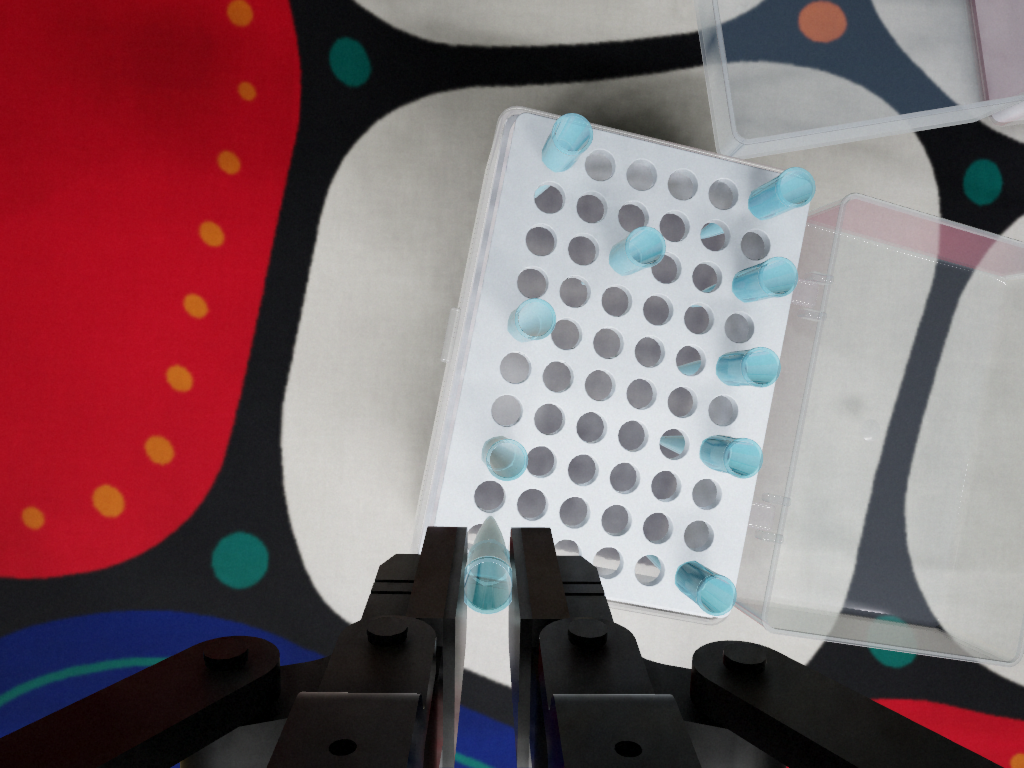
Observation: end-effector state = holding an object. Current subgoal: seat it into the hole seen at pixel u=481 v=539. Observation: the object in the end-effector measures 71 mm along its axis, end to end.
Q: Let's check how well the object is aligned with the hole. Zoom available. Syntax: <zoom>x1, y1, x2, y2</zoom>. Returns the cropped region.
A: <zoom>420, 470, 540, 590</zoom>
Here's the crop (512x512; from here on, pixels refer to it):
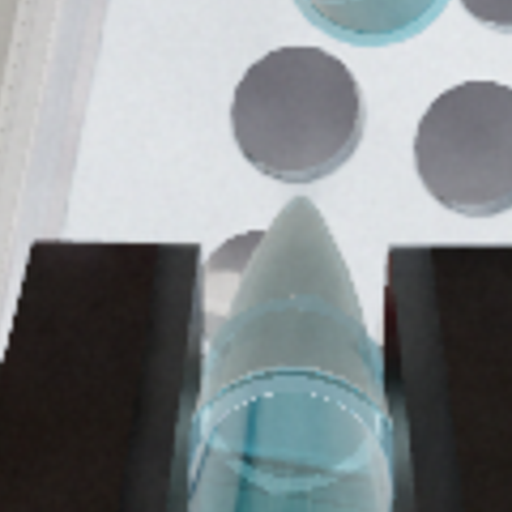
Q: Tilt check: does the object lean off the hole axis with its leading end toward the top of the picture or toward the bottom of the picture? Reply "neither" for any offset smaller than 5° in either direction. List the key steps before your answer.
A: Leading end at (300, 207)
50 mm back along its center line: (294, 383)
If it were straight, that would be at (408, 378)
The difference has a component of 3.3 px toward the bottom of the picture
At about 23.11 px/mm, that's 3.3 / 23.11 = 0.1 mm
Its rear end leans asin(0.1 / 50) = 0° that way
Answer: neither
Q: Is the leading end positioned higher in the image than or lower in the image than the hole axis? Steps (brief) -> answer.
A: Leading end at (300, 207), hole at (262, 296)
Gap along the axis ≈ 0.3 mm
Pushed straight in, it lands at (299, 207)
Its miss has a component of 89.1 px toward the top of the picture
Scale that way ≈ 17.77 px/mm
Offset = 89.1 / 17.77 = 5.0 mm
Answer: Higher
